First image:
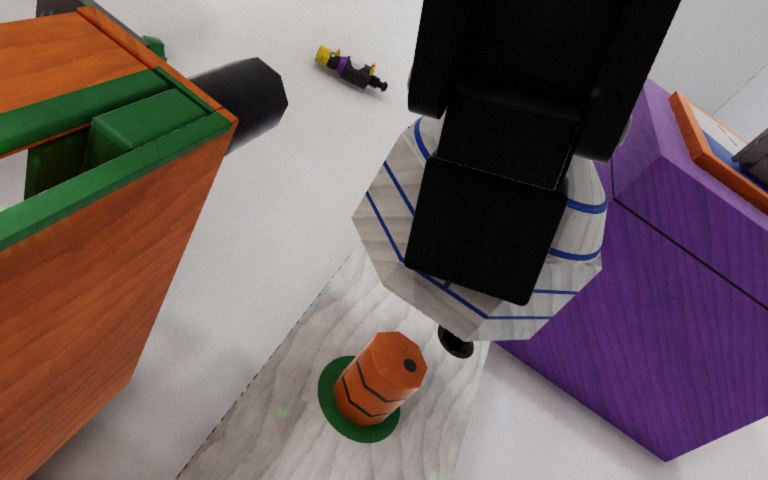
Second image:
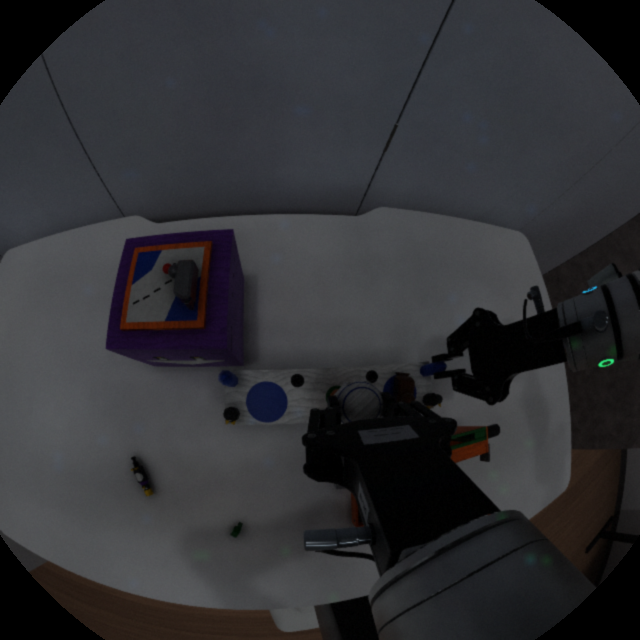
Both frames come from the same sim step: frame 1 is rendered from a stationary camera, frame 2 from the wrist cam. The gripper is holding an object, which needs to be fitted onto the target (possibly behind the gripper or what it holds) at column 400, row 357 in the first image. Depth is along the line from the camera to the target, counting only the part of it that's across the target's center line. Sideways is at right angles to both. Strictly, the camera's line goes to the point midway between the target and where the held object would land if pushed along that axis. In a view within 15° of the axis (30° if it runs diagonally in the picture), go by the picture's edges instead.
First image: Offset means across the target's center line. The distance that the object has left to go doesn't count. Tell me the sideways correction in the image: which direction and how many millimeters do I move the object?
Right, 7 mm
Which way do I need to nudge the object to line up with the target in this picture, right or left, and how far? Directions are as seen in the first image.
Right, 7 mm
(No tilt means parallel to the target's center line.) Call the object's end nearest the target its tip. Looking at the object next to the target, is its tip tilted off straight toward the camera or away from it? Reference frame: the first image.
Its tip is tilted off toward the camera.
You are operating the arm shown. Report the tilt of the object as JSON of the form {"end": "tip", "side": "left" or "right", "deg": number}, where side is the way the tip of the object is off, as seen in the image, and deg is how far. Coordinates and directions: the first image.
{"end": "tip", "side": "right", "deg": 3}
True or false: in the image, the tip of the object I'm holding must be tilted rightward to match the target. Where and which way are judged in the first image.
False
